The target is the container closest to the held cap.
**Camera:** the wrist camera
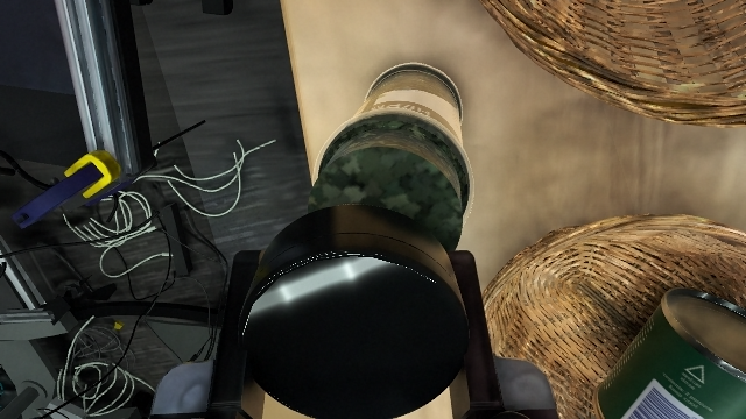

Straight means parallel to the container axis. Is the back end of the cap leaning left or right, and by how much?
Right, 9°
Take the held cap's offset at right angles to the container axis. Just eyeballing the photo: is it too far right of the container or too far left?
It's too far left.
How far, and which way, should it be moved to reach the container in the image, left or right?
1.7 mm right
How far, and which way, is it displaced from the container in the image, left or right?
1.7 mm left
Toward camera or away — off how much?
14.3 mm away from the camera.
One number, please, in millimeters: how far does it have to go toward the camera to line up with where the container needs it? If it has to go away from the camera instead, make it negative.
+14.3 mm
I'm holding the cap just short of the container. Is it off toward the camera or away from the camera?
It's off away from the camera.
